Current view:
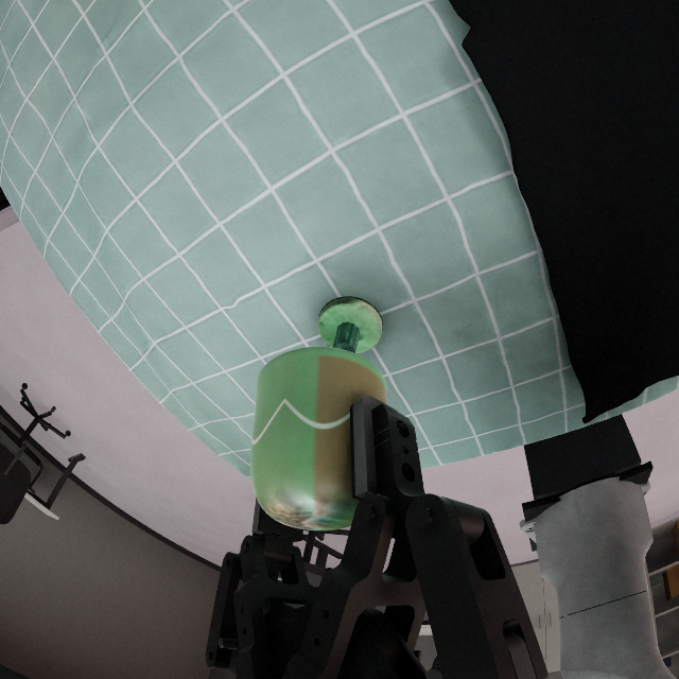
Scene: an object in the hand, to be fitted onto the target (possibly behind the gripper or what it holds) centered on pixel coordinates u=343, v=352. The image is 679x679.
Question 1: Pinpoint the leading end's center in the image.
[321, 392]

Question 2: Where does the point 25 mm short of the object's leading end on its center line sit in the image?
[319, 438]

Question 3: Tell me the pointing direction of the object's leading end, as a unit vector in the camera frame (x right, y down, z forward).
[-0.01, -0.68, 0.73]

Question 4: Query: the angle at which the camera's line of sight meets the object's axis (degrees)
52

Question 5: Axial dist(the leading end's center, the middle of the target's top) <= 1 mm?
no

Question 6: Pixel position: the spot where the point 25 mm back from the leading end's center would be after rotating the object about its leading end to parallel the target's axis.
[309, 434]

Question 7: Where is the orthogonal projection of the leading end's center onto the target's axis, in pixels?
[332, 399]

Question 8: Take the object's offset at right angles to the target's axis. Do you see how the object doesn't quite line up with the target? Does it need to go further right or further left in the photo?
It needs to go further right.

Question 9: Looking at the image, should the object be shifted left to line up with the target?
No

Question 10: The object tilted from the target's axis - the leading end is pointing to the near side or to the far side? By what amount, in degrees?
3° to the near side

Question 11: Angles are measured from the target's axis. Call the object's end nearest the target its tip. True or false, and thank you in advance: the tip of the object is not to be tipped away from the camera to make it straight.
False

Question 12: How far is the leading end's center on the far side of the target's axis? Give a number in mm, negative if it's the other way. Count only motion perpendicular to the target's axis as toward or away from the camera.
-3.2

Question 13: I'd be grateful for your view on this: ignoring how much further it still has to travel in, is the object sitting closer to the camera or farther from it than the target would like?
closer
